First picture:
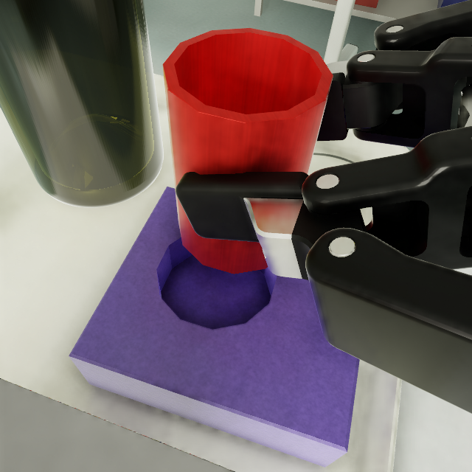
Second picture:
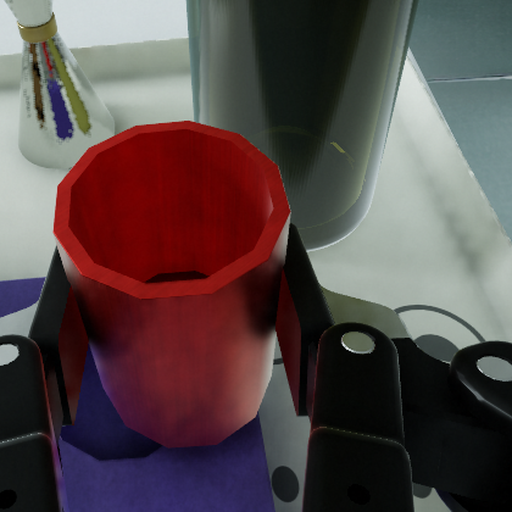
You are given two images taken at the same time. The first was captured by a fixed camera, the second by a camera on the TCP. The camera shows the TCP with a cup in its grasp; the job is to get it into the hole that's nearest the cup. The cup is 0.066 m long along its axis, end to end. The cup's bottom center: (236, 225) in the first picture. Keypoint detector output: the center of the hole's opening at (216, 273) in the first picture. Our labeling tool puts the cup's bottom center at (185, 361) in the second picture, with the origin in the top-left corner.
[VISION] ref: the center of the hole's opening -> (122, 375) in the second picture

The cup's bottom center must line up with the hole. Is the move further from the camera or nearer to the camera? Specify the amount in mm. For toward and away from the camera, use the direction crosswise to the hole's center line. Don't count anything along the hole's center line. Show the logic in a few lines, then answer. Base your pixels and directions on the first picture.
The first picture: bottom at (236, 225), hole at (216, 273)
The second picture: bottom at (185, 361), hole at (122, 375)
Let g be the gap along the axis, d the offset away from the first picture's camera, and s the offset to the right in the first picture
s ≈ 6.6 mm
In the first picture it looks 18.9 mm out along the axis: 0.53 g + 0.85 d - 0.03 s = 18.9
In the second picture it looks 17.1 mm across the axis (right is positive): 1.0 d + 0.01 s = 17.1
Solving: g = 8.7 mm, d = 17.0 mm
Answer: Nearer, 17.0 mm
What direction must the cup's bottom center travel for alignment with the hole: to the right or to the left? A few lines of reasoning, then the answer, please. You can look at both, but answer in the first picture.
Bottom at (236, 225), hole at (216, 273)
Gap along the axis ≈ 8.8 mm
Pushed straight in, it lands at (235, 238)
Its miss has a component of 16.6 px to the right
Scale that way ≈ 2.52 px/mm
Offset = 16.6 / 2.52 = 6.6 mm
Answer: Left
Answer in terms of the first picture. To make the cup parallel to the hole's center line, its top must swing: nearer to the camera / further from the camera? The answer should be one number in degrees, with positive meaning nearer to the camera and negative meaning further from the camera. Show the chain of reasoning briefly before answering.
If it were straight, the cup would be seen about 38° from end-on
It's seen about 39° from end-on
Its top leans 39 - 38 = 1° further from the camera, so its bottom points nearer to the camera
Answer: 1
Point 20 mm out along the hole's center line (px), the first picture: (217, 242)
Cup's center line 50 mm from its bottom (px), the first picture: (244, 119)
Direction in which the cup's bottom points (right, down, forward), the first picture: [-0.05, 0.61, 0.79]
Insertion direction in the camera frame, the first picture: [-0.05, 0.60, 0.80]
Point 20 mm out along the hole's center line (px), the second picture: (111, 340)
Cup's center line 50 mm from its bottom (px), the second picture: (173, 248)
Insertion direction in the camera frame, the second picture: [0.11, 0.71, 0.70]
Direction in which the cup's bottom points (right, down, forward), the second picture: [0.10, 0.71, 0.70]
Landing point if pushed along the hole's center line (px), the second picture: (186, 376)
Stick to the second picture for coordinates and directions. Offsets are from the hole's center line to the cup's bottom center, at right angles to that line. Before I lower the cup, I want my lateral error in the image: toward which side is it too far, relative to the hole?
The right.
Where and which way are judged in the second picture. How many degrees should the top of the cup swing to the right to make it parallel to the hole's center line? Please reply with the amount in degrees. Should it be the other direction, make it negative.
-1
